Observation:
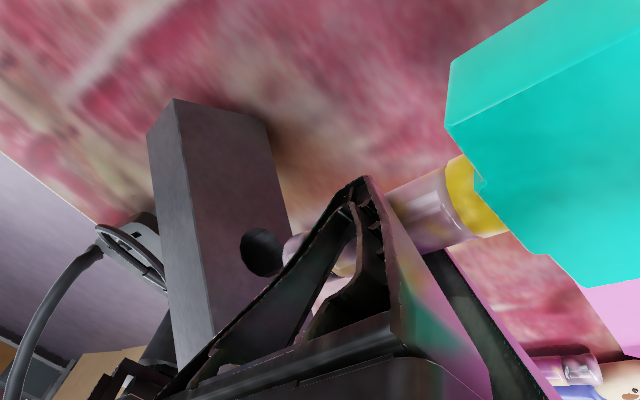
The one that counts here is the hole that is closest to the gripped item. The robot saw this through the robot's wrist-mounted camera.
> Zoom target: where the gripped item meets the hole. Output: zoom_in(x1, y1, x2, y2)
zoom_in(200, 40, 540, 380)
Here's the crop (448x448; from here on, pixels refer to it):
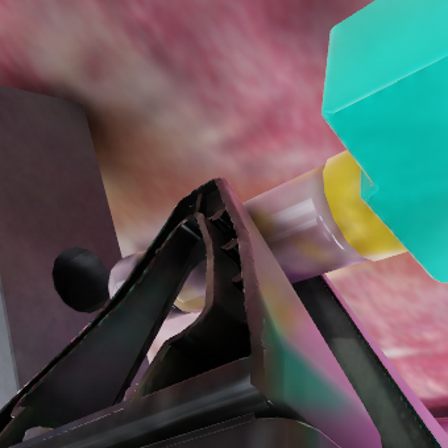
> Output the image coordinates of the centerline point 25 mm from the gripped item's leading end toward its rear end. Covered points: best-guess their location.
x=198, y=268
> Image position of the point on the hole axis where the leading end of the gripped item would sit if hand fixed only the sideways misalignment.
x=132, y=250
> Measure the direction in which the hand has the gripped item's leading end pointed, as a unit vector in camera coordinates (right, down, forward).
[-0.66, 0.35, 0.66]
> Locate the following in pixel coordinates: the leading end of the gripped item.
x=135, y=293
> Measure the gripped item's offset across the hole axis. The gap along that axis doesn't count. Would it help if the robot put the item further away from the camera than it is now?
Yes
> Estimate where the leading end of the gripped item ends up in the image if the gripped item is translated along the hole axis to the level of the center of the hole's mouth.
x=83, y=318
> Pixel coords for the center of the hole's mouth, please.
x=82, y=279
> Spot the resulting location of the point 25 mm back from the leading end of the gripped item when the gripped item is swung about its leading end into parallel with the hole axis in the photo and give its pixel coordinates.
x=197, y=263
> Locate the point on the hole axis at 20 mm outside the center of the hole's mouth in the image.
x=119, y=257
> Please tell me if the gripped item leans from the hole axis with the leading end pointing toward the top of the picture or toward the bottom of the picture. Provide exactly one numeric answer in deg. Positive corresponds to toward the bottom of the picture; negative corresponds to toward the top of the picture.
-3
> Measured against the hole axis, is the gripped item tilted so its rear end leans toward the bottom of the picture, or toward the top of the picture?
down
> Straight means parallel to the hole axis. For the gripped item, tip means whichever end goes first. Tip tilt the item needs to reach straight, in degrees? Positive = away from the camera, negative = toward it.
-2°
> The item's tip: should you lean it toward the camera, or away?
toward
